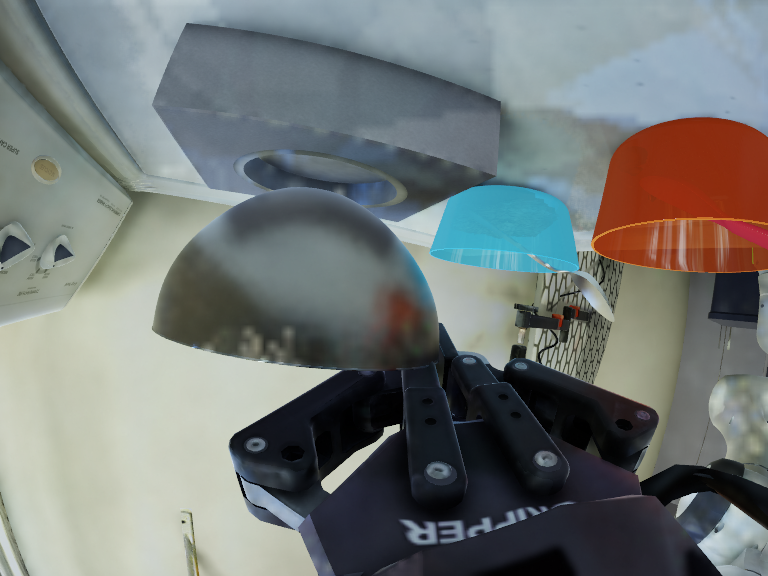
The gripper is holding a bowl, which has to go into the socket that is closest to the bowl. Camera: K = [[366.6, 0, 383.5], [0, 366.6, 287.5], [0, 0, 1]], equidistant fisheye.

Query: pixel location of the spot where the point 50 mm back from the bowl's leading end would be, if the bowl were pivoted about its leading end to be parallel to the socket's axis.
(297, 312)

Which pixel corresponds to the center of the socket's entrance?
(319, 183)

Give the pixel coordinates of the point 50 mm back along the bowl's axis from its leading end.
(298, 312)

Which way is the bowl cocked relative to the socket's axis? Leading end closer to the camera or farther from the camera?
Farther

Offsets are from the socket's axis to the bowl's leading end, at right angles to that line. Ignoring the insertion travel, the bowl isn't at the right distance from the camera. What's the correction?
Move it farther from the camera.

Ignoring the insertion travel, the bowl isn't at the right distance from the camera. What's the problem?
It's too close to the camera.

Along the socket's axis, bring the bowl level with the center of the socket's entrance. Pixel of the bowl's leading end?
(321, 169)

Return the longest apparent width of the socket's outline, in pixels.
155 px

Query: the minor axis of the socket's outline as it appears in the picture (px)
44 px

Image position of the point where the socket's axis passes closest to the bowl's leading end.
(314, 210)

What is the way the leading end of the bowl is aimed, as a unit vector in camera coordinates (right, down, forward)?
[0.13, -0.99, 0.07]

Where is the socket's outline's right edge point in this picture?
(394, 198)

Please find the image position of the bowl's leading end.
(315, 199)
